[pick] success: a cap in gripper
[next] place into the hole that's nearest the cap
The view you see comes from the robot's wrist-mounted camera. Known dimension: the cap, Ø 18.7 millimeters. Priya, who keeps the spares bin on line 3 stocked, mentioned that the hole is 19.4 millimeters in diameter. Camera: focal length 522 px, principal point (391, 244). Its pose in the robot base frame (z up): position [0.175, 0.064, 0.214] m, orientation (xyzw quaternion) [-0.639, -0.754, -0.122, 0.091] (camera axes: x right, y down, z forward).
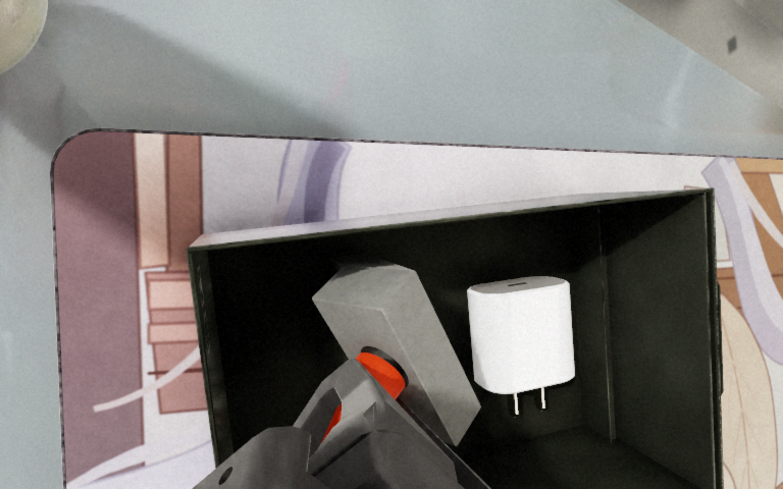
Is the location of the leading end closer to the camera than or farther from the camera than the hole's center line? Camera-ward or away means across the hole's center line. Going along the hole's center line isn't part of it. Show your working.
Leading end at (380, 371), hole at (384, 367)
Gap along the axis ≈ 0.7 mm
Pushed straight in, it lands at (382, 370)
Its miss has a component of 3.4 px farther from the camera
Scale that way ≈ 1.24 px/mm
Offset = 3.4 / 1.24 = 2.7 mm
Answer: Farther
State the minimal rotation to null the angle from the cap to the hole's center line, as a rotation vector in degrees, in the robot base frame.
[2, 0, -3]
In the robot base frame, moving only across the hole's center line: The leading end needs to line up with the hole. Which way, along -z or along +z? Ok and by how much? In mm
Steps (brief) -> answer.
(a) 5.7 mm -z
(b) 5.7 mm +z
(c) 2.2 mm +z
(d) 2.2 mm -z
Move right ≈ 0.0 mm, along [0.48, 0.78, 0.40]
Move farther from the camera ≈ -2.7 mm, along [0.57, 0.07, -0.82]
z: 0.0 × 0.4 + -2.7 × -0.82 = 2.2 mm
Answer: c
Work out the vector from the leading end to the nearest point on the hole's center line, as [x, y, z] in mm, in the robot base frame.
[-1.6, -0.2, 2.2]
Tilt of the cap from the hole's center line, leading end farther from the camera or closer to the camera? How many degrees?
0°
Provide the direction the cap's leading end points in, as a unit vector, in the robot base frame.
[-0.70, 0.56, -0.43]
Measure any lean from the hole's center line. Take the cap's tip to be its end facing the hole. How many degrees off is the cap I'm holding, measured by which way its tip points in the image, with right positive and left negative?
-4°
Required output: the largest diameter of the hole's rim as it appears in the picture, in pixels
59
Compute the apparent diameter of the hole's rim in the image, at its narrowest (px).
24
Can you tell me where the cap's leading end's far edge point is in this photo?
(374, 380)
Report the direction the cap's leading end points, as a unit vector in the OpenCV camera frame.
[0.52, -0.64, 0.57]
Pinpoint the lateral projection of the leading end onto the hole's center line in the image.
(382, 368)
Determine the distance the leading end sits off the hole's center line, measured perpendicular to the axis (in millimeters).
2.7
